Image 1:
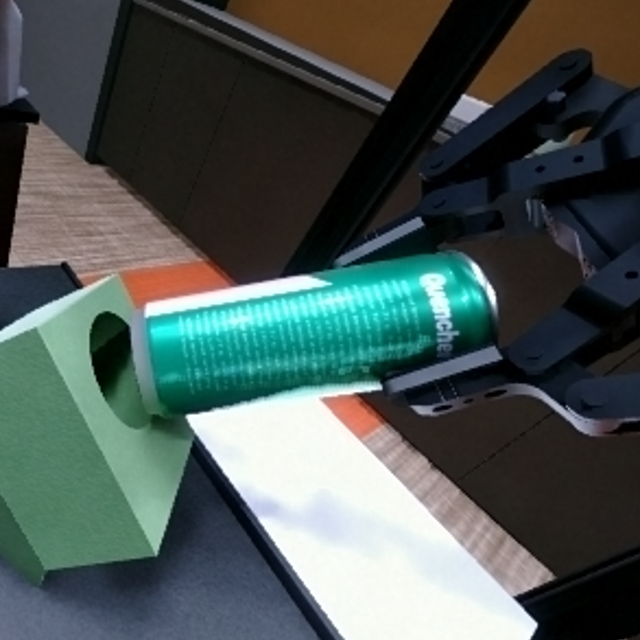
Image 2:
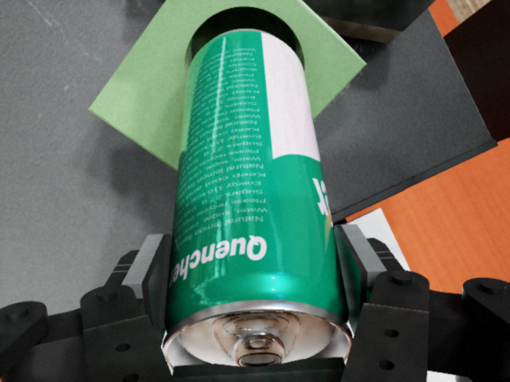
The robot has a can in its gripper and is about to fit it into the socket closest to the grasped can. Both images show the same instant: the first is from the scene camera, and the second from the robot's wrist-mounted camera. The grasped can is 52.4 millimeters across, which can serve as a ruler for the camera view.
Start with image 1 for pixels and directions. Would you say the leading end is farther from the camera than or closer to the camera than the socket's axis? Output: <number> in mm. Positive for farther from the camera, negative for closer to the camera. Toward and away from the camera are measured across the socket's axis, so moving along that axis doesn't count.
-0.1
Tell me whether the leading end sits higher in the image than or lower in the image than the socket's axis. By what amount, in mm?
Higher, 0.4 mm
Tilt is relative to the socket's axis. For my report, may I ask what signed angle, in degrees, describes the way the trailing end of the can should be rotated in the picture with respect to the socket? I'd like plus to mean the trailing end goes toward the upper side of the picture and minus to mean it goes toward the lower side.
+10°
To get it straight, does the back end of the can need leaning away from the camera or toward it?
Toward the camera
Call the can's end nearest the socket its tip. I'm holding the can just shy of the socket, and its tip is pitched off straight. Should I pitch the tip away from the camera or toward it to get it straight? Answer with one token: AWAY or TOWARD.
AWAY
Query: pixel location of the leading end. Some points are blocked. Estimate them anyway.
(140, 362)
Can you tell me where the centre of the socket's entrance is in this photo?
(125, 368)
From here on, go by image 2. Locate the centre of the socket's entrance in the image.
(244, 70)
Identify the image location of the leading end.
(245, 74)
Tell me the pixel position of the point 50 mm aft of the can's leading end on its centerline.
(248, 149)
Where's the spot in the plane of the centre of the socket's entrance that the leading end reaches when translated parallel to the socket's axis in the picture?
(245, 69)
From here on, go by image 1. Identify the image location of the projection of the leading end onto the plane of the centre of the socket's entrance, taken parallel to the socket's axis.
(124, 368)
